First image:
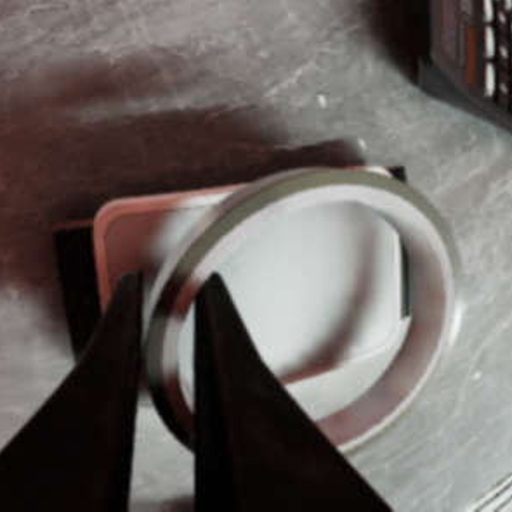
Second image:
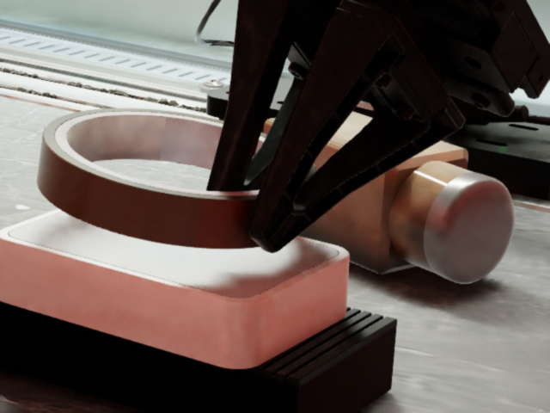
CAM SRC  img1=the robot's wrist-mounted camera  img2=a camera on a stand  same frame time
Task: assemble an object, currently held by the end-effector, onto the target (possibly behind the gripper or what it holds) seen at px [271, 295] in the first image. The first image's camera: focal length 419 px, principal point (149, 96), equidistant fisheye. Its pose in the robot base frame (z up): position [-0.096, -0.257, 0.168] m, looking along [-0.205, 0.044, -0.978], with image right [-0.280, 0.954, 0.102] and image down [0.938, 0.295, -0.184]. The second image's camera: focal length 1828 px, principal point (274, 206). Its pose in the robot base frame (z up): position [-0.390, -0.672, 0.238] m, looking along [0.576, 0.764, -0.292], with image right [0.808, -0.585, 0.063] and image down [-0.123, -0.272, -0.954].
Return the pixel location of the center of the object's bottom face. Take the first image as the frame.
(305, 323)
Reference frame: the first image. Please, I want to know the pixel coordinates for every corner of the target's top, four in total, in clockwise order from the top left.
(88, 205), (394, 161), (401, 345), (117, 418)
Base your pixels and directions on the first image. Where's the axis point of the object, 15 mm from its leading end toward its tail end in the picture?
(325, 343)
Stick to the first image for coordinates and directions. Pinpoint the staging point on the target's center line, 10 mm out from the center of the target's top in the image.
(284, 304)
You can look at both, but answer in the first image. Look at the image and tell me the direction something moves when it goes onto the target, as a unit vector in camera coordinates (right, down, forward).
[-0.10, 0.18, 0.98]
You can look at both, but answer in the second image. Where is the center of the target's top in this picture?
(173, 241)
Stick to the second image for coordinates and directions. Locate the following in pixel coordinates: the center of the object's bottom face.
(174, 197)
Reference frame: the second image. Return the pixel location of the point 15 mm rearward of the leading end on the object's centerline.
(180, 154)
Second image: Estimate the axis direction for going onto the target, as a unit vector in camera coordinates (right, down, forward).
[-0.06, 0.95, 0.29]
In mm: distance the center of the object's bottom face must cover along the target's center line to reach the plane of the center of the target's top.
12.5 mm
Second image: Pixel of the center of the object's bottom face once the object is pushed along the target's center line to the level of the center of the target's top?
(172, 233)
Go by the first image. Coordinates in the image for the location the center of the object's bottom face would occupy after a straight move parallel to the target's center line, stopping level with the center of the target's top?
(288, 311)
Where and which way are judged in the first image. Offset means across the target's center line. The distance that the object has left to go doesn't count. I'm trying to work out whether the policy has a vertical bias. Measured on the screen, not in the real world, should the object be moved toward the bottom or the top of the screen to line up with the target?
Top
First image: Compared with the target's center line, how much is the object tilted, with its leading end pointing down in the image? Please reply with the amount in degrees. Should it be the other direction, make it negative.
-2
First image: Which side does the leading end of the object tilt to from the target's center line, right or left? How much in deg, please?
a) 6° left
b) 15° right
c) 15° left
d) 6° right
d
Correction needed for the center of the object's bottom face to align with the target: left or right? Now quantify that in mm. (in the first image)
Left, 5.9 mm
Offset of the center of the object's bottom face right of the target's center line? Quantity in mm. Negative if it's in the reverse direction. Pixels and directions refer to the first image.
5.9
